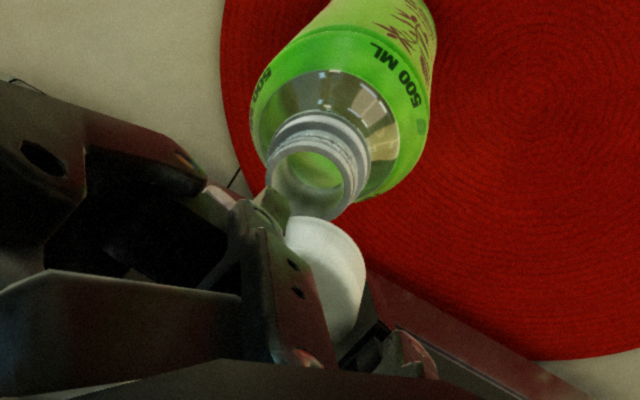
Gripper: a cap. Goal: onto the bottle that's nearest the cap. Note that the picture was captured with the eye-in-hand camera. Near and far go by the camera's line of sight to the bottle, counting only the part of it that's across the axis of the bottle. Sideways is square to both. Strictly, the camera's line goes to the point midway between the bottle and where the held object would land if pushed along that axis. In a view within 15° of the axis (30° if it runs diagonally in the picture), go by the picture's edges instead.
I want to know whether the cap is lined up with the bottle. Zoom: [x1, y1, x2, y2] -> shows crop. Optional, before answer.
[240, 100, 480, 340]
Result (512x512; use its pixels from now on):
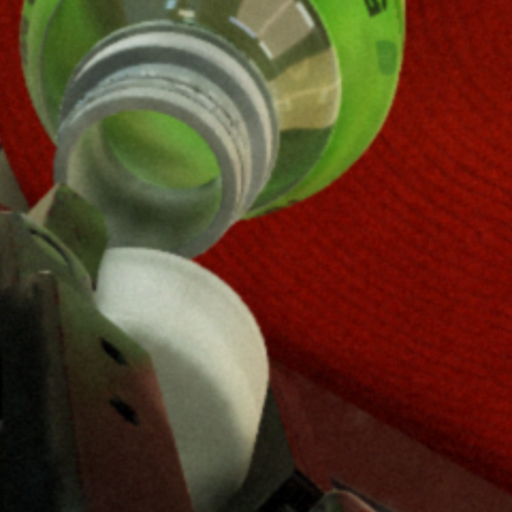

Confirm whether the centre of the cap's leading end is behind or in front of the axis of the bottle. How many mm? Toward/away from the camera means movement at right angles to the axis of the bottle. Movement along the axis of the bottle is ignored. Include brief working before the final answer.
Leading end at [143, 356], bottle at [144, 184]
Gap along the axis ≈ 27.8 mm
Pushed straight on, it lands at [183, 249]
Its miss has a component of 44.6 px away from the viewer
Scale that way ≈ 6.55 px/mm
Offset = 44.6 / 6.55 = 6.8 mm
Answer: 6.8 mm behind

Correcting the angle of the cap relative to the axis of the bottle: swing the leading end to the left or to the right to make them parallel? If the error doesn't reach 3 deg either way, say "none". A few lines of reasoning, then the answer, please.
Leading end at [143, 356]
10 mm back along its center line: [126, 402]
If it were straight, that would be at [125, 403]
The difference has a component of 0.0 px to the left
At about 9.0 px/mm, that's 0.0 / 9.0 = 0.0 mm
Its tail end leans asin(0.0 / 10) = 0° that way
Answer: none

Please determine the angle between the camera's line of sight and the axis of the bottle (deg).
27

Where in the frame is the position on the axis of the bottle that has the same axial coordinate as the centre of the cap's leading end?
[97, 283]
